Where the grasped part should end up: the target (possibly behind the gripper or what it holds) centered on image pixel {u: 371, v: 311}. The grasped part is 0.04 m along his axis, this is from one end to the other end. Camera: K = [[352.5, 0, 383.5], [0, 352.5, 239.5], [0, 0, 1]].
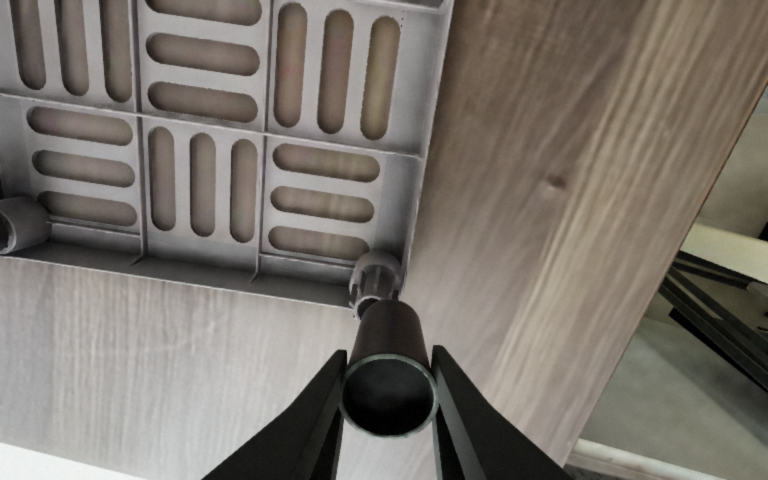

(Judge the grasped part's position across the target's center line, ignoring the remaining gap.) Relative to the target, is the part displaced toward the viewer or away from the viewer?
Away from the viewer

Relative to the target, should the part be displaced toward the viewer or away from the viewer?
Toward the viewer

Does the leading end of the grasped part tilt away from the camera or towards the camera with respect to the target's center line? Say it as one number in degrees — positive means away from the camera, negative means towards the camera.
0

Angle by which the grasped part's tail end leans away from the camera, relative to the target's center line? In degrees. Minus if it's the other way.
0

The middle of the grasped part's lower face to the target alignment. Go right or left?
Left

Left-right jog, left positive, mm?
7.7 mm

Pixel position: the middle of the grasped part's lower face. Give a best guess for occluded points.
[390, 325]

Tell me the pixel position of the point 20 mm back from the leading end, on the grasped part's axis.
[389, 355]

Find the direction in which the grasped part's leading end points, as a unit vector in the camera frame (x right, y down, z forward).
[0.03, -0.27, 0.96]

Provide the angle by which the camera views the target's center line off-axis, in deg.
28

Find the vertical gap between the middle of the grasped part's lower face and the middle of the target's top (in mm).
4.8
